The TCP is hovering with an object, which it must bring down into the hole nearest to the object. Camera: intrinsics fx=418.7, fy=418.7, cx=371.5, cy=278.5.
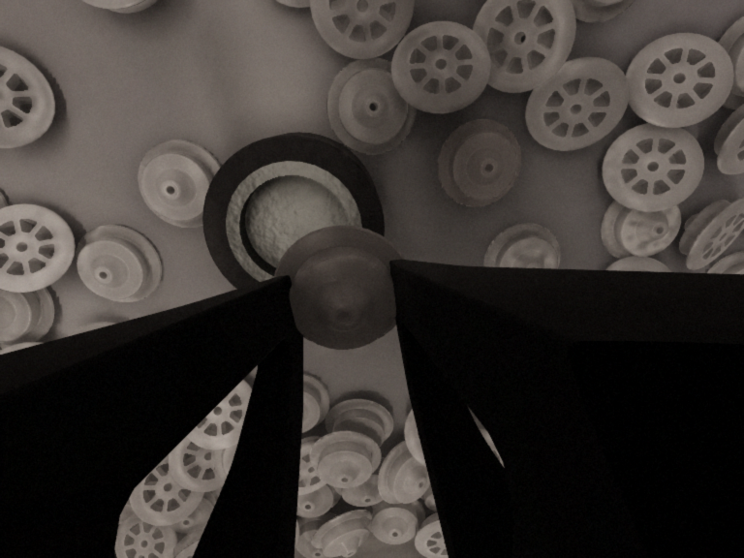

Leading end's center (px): (343, 288)
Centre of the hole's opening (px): (294, 230)
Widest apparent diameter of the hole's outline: 111 px
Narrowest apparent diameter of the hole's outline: 104 px
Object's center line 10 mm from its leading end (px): (344, 313)
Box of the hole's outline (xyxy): [239, 175, 349, 281]
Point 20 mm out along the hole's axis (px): (284, 251)
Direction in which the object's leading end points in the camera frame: [-0.07, -0.45, 0.89]
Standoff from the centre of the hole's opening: 37 mm
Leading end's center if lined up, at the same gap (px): (272, 276)
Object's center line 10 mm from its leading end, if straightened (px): (342, 308)
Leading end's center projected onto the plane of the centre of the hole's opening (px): (345, 239)

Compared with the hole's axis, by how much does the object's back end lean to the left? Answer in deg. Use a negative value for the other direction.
-3

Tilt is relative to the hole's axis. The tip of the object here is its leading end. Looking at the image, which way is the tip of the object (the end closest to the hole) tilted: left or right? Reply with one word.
left

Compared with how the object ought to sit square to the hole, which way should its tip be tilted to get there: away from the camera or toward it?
Away from the camera

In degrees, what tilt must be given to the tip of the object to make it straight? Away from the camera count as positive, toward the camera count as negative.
+5°

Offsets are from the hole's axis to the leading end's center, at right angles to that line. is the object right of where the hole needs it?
yes

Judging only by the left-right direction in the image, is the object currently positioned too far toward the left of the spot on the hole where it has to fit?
No
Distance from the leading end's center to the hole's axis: 15 mm
